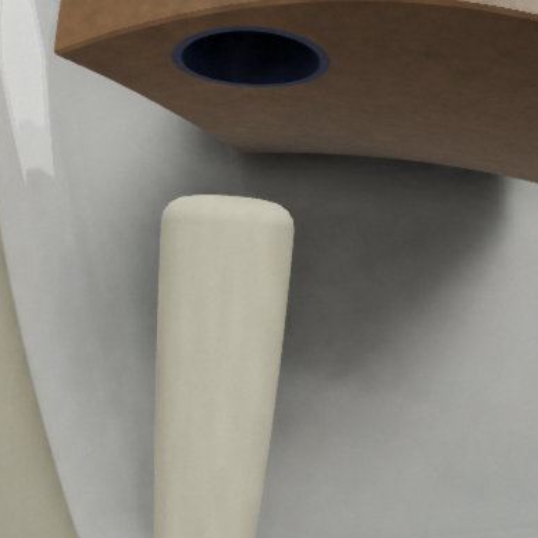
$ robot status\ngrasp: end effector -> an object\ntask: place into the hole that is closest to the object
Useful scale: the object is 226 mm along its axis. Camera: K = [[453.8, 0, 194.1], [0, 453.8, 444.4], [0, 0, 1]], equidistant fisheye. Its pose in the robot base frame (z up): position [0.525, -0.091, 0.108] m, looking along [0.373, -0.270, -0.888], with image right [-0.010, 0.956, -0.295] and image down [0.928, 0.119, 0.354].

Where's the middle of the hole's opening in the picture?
[250, 60]
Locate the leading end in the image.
[229, 198]
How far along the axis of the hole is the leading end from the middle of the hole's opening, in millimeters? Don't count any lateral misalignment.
18.7 mm
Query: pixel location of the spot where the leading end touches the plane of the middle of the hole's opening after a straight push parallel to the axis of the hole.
[235, 49]
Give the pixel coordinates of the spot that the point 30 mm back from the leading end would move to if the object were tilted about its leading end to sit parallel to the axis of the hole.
[213, 455]
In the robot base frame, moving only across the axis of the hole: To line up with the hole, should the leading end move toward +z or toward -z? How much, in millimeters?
-z, 3.2 mm
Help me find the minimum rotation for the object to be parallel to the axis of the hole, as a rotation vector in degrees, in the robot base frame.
[0, -4, 2]
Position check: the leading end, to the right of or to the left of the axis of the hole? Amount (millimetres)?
left, 1.7 mm
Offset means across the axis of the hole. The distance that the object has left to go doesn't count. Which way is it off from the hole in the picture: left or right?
Left
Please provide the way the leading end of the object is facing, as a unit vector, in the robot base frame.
[-1.00, 0.07, 0.07]
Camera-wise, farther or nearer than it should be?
Nearer
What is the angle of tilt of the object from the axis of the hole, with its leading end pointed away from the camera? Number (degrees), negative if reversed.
-4.3
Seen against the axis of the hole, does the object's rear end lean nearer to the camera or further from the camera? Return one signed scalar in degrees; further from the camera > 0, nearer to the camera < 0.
+4.3
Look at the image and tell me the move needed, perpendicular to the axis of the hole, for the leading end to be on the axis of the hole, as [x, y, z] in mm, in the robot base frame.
[0.0, 1.0, -3.2]
